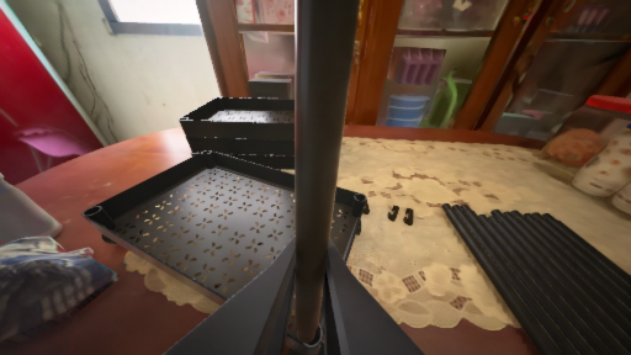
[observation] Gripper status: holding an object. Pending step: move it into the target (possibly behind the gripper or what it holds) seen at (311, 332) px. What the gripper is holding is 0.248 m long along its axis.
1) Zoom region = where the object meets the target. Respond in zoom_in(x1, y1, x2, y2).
zoom_in(240, 225, 370, 355)
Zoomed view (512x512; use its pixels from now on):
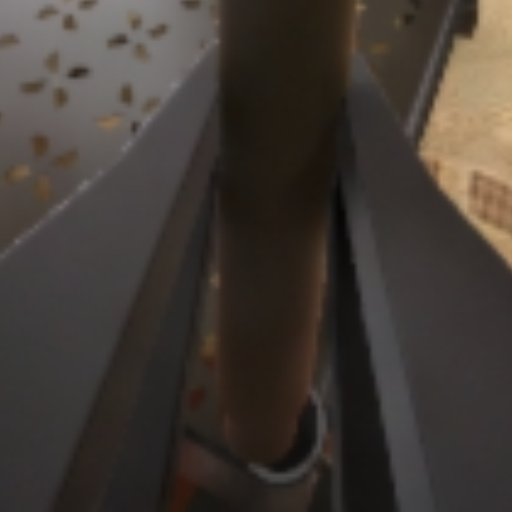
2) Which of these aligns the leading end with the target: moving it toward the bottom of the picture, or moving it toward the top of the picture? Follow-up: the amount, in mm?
up, 0.8 mm
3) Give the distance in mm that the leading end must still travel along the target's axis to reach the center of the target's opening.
Hard to tell at this size: probably 0 to 18 mm. A closer look would settle it.
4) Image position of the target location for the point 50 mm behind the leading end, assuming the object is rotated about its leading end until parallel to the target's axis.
(262, 309)
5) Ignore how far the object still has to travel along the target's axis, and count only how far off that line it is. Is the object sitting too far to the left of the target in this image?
Yes
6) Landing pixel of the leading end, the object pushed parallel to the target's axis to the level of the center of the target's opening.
(260, 428)
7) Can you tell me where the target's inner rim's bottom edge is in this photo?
(279, 470)
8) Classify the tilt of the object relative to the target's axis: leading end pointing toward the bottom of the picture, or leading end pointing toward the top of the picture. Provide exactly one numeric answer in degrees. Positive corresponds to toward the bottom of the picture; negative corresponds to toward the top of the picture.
6
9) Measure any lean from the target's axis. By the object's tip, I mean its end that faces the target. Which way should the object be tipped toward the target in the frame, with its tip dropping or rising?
rising
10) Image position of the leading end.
(260, 422)
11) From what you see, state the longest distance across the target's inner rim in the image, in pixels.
91 px
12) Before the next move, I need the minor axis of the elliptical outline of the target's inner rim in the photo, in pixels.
73 px
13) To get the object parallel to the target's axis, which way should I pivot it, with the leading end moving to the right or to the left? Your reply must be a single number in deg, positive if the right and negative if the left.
1
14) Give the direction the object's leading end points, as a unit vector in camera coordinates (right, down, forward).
[-0.05, 0.87, 0.50]
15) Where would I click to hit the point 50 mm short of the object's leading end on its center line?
(270, 273)
